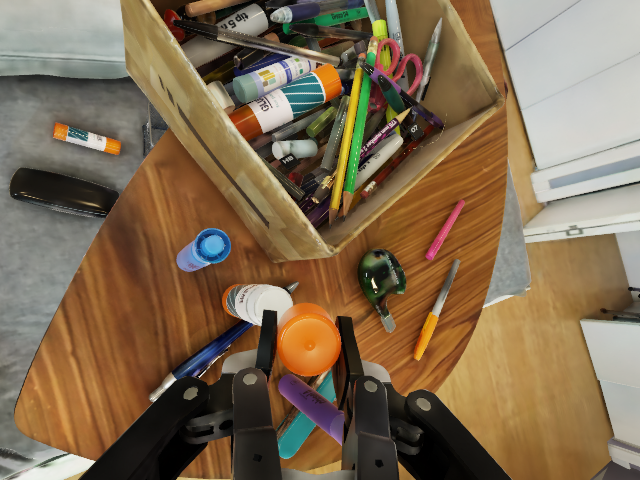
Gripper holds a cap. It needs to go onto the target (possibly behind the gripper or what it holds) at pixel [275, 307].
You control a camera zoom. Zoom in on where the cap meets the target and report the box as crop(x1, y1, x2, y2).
crop(240, 260, 370, 390)
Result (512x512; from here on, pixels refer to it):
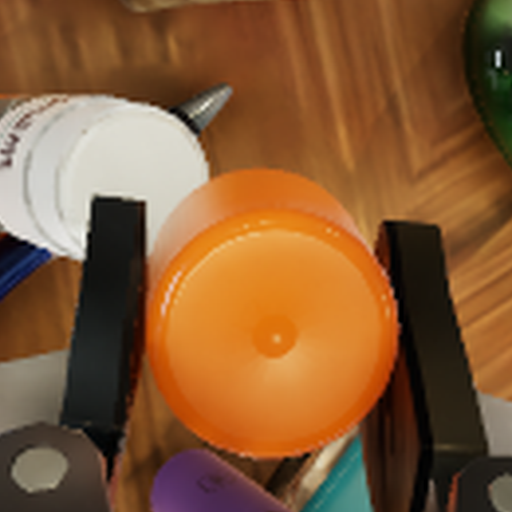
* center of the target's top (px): [138, 187]
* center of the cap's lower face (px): [258, 276]
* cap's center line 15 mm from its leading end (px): [271, 310]
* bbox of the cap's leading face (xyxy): [148, 168, 366, 384]
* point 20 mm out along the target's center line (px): [186, 197]
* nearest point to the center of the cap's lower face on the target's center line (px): [237, 207]

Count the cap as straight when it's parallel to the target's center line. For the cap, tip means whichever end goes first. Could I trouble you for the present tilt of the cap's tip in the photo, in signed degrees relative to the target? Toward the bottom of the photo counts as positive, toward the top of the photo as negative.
-12°

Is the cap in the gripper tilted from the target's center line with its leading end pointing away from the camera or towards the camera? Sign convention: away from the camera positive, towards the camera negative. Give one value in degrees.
16

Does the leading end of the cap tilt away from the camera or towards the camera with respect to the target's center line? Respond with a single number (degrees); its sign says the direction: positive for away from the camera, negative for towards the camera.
16

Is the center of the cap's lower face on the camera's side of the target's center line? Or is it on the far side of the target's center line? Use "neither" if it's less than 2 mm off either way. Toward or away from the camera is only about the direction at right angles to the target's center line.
far side

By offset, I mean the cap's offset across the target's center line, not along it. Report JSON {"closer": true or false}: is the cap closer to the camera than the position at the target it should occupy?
{"closer": false}
